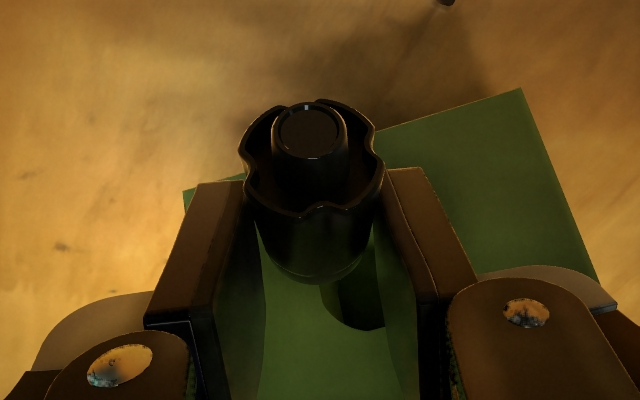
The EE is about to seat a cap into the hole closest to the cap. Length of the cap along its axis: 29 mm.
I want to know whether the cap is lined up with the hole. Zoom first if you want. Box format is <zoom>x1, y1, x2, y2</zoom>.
<zoom>100, 10, 490, 400</zoom>
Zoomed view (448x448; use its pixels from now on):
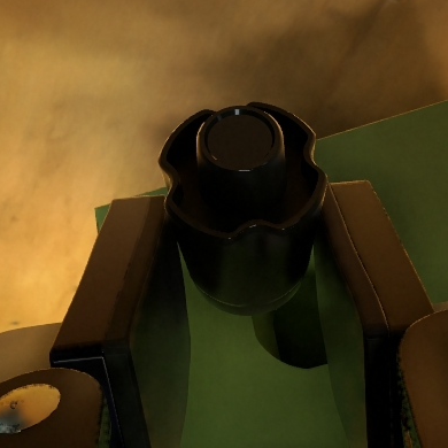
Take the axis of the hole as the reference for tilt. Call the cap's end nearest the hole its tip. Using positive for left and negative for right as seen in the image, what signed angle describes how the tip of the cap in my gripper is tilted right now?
13.0°
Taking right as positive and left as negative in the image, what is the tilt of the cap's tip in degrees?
-13.0°
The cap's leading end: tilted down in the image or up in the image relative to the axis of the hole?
Down
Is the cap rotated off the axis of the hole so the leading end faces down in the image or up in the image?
Down
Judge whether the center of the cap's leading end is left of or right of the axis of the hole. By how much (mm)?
Left, 7 mm
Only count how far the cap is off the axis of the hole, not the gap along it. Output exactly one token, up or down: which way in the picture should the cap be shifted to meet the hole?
down
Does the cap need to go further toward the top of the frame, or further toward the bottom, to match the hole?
Further toward the bottom
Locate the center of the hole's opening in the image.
(314, 299)
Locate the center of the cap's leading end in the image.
(248, 264)
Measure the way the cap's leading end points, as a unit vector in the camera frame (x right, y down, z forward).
[0.03, 0.51, 0.86]
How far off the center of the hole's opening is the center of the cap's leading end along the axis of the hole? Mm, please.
13 mm
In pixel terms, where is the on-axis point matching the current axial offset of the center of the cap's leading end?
(296, 271)
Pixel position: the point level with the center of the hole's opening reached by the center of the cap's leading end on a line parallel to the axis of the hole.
(270, 292)
